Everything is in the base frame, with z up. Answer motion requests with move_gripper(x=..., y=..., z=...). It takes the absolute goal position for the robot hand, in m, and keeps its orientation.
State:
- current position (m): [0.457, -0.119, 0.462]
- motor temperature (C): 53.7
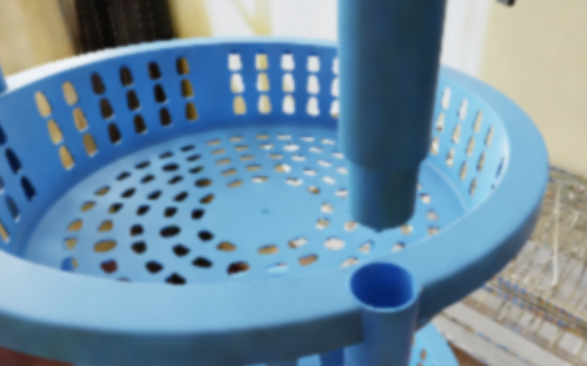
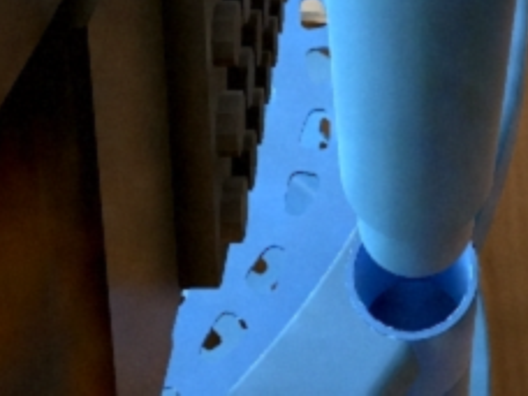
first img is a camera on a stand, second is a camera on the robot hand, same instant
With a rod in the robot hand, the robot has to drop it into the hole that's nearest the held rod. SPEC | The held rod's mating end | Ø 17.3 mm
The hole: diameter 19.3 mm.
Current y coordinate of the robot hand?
-0.119
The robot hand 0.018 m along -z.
move_gripper(x=0.457, y=-0.119, z=0.444)
